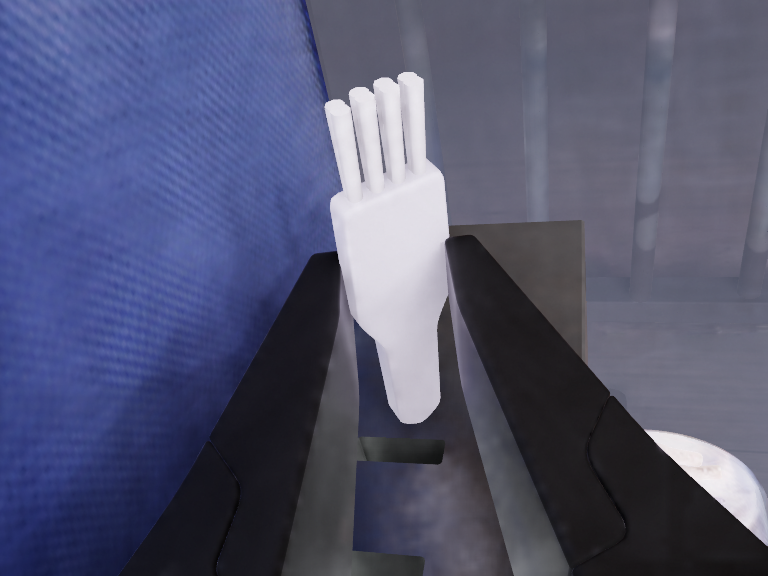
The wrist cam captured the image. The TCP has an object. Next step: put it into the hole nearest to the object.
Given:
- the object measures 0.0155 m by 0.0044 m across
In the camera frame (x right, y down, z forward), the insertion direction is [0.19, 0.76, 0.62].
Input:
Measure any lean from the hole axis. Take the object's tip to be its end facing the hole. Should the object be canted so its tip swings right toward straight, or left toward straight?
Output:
Right

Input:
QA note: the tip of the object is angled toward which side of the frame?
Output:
Left

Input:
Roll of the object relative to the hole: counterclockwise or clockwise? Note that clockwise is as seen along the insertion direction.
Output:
counterclockwise

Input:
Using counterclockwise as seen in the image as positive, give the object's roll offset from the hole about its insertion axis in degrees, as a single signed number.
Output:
40

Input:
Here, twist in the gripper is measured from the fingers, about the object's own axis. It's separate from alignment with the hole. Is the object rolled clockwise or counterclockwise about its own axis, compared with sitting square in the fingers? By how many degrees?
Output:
counterclockwise, 26°

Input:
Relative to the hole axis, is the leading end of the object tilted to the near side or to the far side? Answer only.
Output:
far side

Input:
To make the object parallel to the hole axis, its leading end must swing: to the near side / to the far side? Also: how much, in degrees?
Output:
near side, 7°
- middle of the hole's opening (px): x=398, y=450
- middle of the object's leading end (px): x=416, y=414
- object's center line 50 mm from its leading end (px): x=385, y=179
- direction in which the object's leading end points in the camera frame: [0.11, 0.70, 0.71]
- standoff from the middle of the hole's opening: 9 mm
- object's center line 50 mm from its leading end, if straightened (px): x=352, y=159
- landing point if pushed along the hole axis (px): x=424, y=446
